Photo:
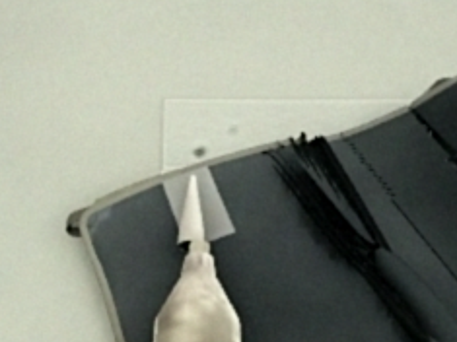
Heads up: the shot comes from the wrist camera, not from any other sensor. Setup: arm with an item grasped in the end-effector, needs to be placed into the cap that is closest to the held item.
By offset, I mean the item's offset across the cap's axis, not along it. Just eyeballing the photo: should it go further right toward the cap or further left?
It should go further left.
